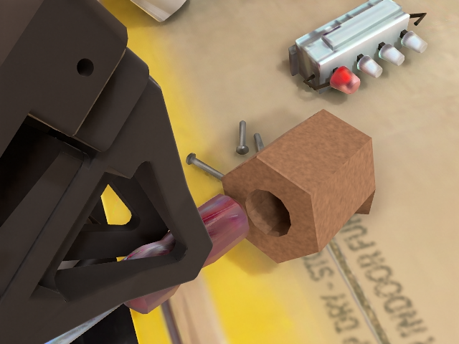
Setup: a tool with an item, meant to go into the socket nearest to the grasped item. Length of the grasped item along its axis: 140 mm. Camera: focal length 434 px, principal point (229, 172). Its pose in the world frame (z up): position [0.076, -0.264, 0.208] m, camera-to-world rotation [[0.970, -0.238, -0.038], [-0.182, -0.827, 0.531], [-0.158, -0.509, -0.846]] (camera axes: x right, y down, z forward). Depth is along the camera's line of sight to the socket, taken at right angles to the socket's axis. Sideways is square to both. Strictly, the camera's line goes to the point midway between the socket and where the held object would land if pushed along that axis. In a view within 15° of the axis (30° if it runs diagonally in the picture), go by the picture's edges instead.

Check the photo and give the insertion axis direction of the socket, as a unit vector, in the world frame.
[0.69, 0.59, -0.42]

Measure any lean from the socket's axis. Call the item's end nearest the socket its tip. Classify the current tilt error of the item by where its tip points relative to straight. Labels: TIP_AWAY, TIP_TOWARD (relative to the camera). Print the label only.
TIP_TOWARD

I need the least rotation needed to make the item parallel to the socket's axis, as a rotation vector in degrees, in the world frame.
[-1, 4, 4]

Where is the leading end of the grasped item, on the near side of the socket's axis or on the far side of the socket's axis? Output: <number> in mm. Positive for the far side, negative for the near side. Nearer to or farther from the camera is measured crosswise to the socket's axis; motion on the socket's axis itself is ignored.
11

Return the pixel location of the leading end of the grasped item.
(236, 211)

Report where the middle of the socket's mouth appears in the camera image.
(267, 213)

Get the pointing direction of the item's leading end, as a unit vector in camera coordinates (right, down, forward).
[0.69, -0.45, 0.56]

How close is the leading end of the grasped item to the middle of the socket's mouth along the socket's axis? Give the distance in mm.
3 mm

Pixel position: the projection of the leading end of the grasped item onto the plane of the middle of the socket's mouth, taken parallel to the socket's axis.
(240, 208)

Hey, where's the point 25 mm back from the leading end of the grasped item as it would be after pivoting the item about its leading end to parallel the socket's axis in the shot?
(195, 245)
